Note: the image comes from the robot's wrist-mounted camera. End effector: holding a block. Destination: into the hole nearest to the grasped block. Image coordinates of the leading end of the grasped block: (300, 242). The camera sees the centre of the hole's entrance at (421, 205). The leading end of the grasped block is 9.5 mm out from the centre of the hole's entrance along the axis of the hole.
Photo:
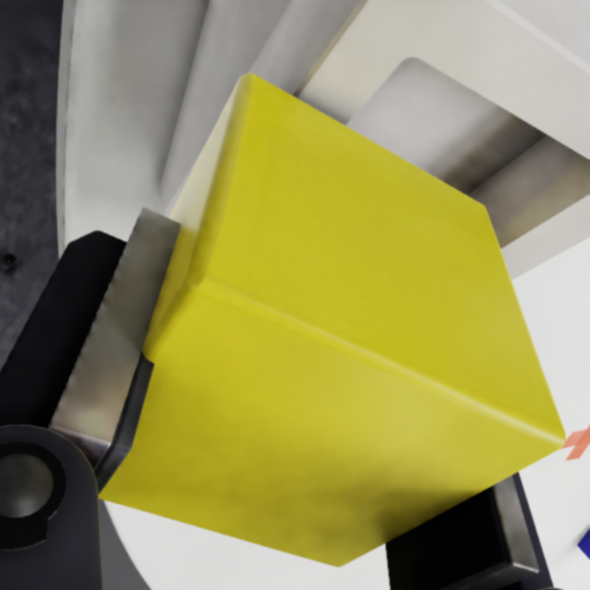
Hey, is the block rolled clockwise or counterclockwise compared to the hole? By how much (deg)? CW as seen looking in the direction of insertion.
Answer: 1° counterclockwise

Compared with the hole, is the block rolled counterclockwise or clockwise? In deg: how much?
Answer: 1° counterclockwise

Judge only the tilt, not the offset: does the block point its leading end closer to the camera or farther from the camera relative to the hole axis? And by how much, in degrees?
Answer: 15° farther

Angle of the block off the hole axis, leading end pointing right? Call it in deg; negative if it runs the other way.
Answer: -2

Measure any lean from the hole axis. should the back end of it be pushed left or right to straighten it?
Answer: left

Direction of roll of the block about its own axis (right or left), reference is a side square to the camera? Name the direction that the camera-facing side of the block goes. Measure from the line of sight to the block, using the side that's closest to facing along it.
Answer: Right
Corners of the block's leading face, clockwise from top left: (244, 64), (488, 205), (336, 355), (138, 274)
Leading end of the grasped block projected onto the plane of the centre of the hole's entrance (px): (301, 204)
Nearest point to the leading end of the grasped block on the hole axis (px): (425, 243)
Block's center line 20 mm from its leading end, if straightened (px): (299, 333)
